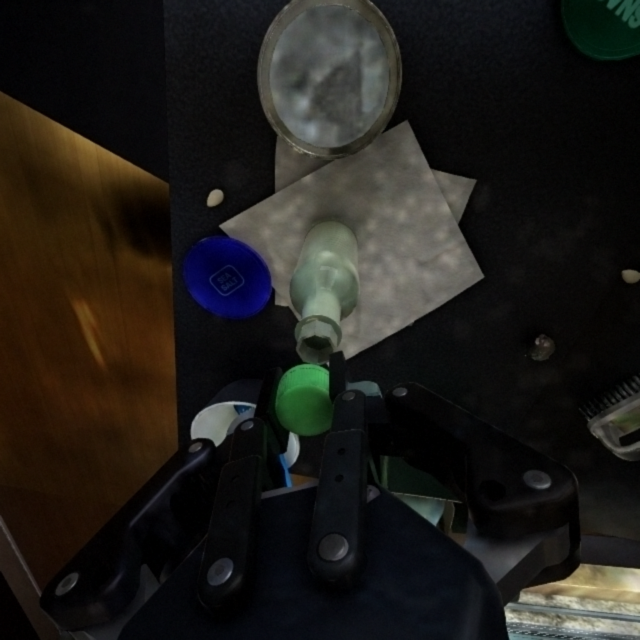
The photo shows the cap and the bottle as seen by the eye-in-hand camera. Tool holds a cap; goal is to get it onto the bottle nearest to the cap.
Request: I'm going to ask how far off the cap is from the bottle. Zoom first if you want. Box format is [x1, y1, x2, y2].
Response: [220, 290, 390, 460]
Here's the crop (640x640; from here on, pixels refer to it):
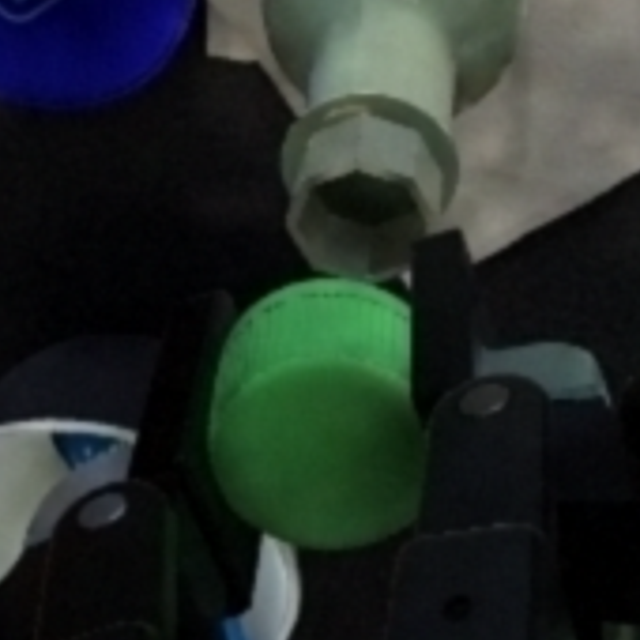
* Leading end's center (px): (331, 377)
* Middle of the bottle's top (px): (361, 224)
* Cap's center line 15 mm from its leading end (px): (328, 453)
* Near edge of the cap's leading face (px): (346, 279)
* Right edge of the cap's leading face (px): (441, 391)
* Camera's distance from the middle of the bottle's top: 19.5 cm
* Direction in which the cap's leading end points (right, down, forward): [-0.01, -0.37, 0.93]
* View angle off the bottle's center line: 37 deg
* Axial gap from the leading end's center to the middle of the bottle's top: 33.8 mm
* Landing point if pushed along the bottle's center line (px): (359, 208)
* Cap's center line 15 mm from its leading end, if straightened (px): (315, 472)
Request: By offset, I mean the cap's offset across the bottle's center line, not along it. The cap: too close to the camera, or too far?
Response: Too close
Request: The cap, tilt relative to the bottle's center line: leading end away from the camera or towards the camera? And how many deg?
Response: Away, 11 deg
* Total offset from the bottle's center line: 2.7 mm
